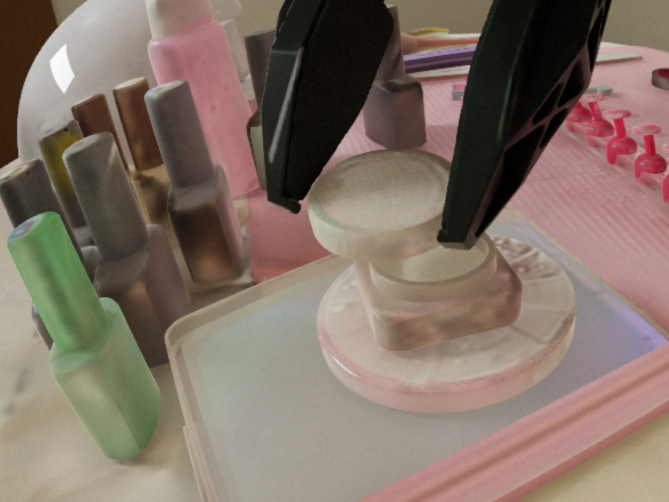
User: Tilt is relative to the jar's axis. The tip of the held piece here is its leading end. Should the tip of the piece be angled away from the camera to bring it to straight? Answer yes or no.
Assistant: no

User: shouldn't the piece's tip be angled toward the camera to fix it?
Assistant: yes

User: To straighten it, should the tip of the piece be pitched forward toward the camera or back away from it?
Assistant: The tip should be pitched forward toward the camera.

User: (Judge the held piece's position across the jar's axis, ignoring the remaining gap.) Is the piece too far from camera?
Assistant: Yes

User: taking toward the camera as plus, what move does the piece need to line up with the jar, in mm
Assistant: +3.1 mm

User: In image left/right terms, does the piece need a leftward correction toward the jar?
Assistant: No
